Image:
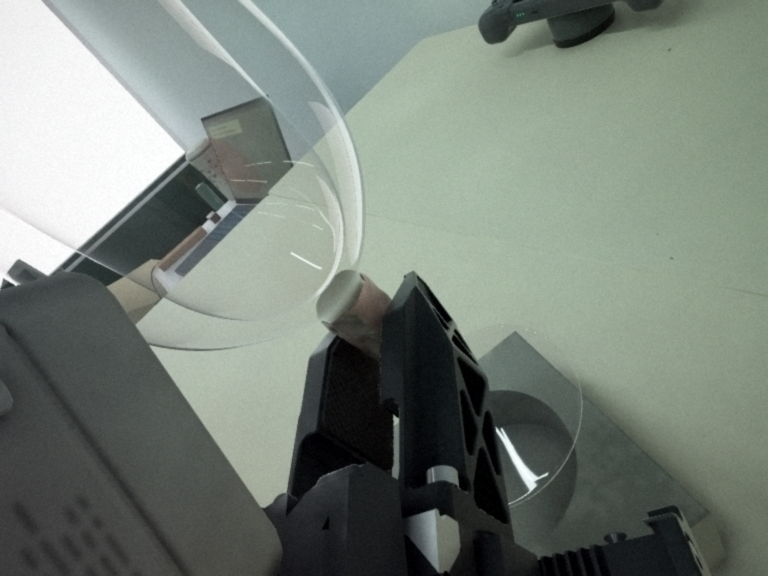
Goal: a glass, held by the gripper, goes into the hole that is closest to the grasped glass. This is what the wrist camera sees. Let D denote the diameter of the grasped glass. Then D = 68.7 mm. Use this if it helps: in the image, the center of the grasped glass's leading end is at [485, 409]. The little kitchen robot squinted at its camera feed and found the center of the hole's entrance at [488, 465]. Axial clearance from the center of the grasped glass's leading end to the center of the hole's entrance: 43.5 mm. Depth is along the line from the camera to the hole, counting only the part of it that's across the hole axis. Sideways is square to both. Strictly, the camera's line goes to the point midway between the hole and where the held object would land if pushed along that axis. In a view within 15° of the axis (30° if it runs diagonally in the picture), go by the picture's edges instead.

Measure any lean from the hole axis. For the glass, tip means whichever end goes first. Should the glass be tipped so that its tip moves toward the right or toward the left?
Its tip should move toward the left.
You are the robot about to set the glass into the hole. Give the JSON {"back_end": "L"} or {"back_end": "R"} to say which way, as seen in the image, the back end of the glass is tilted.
{"back_end": "L"}
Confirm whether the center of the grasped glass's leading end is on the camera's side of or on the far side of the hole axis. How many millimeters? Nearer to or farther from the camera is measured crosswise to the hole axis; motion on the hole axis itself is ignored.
Camera's side, 11.0 mm
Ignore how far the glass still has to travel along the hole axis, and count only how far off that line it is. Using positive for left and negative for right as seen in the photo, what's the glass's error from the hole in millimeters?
-13.4 mm
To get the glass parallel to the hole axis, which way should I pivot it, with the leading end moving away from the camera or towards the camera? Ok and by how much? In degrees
Towards, 1 degree
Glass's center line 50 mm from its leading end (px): [401, 344]
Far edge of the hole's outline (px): [445, 412]
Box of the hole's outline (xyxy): [413, 390, 576, 559]
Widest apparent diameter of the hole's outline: 174 px
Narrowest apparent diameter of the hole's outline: 158 px
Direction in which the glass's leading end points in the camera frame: [0.62, 0.53, 0.58]
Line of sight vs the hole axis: 33 degrees
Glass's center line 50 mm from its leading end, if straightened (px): [418, 326]
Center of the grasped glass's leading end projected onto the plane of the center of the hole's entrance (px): [528, 462]
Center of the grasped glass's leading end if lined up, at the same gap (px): [442, 415]
